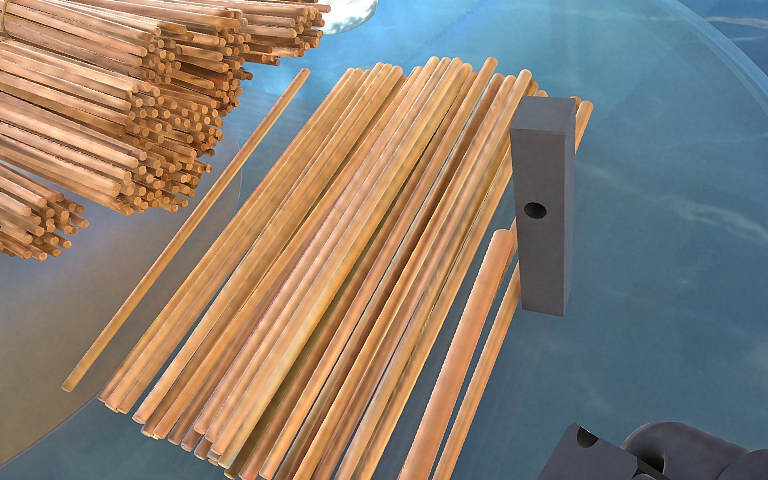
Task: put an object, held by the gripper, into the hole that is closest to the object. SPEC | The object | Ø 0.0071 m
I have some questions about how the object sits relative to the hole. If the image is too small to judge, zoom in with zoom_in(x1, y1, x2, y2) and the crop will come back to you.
zoom_in(450, 190, 590, 330)
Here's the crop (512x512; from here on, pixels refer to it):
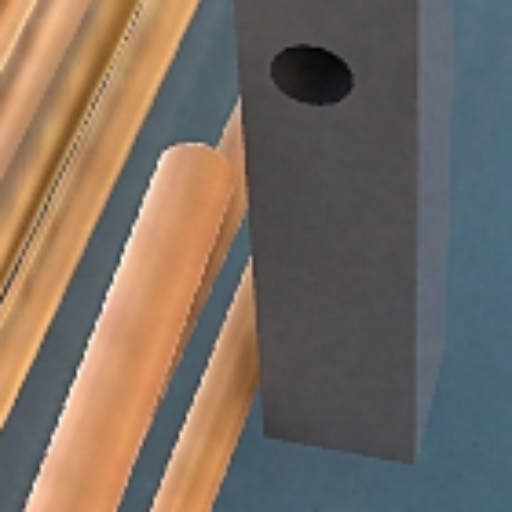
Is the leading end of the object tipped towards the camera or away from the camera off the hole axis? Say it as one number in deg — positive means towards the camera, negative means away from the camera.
0
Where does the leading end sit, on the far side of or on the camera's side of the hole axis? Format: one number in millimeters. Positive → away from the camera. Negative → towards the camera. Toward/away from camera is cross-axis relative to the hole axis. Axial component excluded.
2.1
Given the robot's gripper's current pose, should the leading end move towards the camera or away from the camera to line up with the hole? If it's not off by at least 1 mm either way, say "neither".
towards
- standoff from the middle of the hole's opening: 13.4 mm
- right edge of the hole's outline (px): (352, 88)
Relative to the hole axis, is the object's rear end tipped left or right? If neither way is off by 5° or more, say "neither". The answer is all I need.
neither
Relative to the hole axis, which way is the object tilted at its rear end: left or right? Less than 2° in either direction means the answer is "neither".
neither
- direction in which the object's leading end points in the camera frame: [0.38, -0.71, 0.59]
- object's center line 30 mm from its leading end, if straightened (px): (108, 422)
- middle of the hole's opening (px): (311, 75)
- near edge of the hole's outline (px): (321, 47)
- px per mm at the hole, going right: 10.9
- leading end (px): (199, 167)
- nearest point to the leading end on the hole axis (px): (278, 177)
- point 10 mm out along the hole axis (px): (287, 151)
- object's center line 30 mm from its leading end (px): (104, 419)
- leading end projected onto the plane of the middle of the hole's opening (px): (234, 67)
